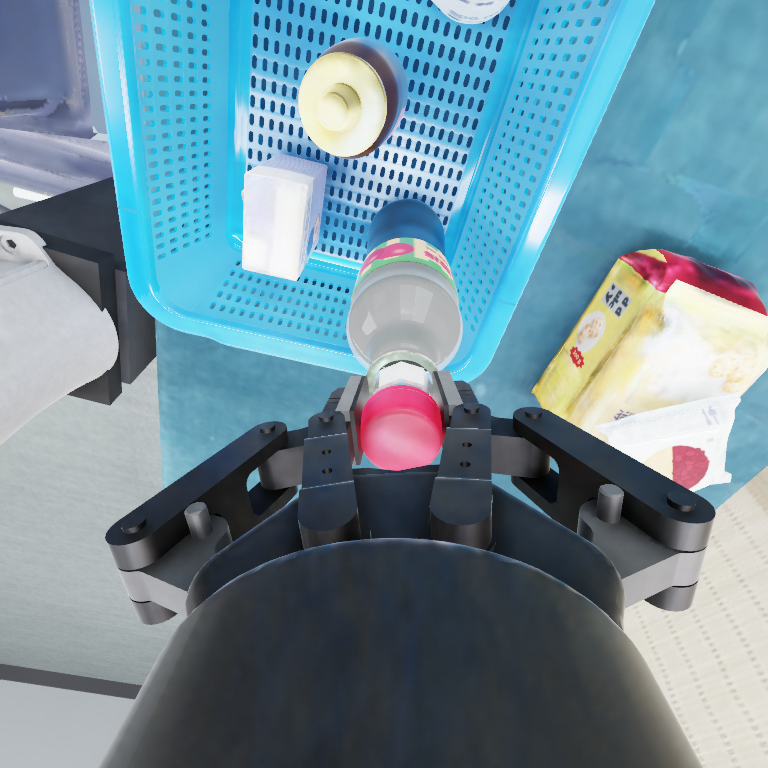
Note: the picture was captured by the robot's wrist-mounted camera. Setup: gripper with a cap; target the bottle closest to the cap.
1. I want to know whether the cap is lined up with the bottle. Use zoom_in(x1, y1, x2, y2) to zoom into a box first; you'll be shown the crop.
zoom_in(320, 340, 450, 470)
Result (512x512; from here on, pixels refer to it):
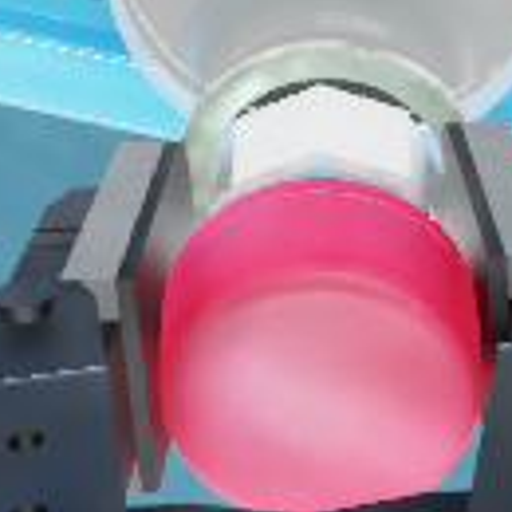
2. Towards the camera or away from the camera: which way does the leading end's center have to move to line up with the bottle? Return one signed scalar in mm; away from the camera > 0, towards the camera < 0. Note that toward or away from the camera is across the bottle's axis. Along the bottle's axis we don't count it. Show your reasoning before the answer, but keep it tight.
Leading end at (319, 313), bottle at (326, 251)
Gap along the axis ≈ 10.2 mm
Pushed straight on, it lands at (321, 250)
Its miss has a component of 1.9 px towards the camera
Scale that way ≈ 7.63 px/mm
Offset = 1.9 / 7.63 = 0.2 mm
Final answer: 0.2
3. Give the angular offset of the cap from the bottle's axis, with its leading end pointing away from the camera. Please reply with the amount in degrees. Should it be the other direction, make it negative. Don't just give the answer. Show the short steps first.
If it were straight, the cap would be seen about 40° from end-on
It's seen about 32° from end-on
Its rear end leans 40 - 32 = 8° towards the camera, so its leading end points away from the camera
Final answer: 8
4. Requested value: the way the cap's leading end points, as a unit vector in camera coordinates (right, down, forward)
[0.03, -0.46, 0.89]
